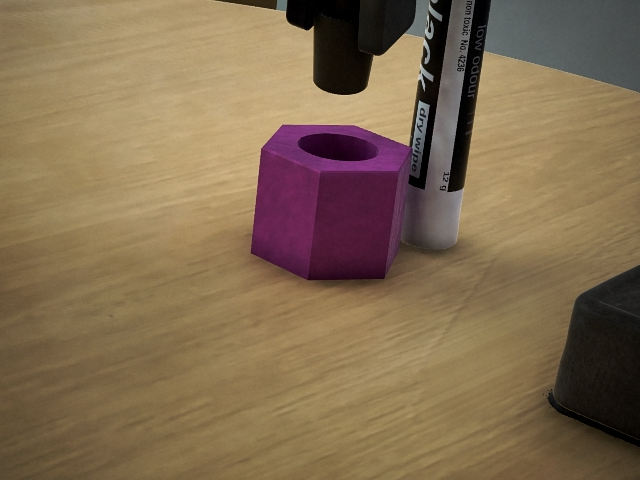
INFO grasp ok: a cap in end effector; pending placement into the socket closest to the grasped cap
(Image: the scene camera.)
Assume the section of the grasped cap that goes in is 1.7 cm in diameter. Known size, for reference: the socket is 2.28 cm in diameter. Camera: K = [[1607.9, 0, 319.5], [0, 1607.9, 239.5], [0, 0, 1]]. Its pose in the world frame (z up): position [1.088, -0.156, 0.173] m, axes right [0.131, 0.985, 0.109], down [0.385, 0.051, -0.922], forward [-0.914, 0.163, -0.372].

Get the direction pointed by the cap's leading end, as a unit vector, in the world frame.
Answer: [-0.20, 0.05, -0.98]

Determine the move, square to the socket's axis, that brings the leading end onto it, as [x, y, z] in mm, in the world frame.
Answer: [0.0, 1.7, 0.0]

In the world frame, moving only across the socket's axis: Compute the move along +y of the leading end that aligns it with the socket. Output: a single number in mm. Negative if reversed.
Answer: 1.7

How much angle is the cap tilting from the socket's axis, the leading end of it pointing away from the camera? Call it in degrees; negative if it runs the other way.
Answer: 12

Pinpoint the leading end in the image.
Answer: [340, 82]

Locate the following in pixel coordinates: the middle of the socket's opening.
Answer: [338, 147]

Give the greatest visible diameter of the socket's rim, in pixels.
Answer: 82 px

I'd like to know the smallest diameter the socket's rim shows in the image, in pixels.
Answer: 26 px

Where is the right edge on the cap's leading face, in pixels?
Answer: [368, 85]

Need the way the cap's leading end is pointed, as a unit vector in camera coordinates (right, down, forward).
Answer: [-0.09, 0.83, 0.56]

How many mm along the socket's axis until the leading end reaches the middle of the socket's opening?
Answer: 18.7 mm

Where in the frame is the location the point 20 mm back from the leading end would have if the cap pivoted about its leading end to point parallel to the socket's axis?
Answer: [348, 10]

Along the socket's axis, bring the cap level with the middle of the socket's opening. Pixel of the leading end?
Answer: [332, 146]

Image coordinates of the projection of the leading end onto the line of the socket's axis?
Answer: [346, 82]
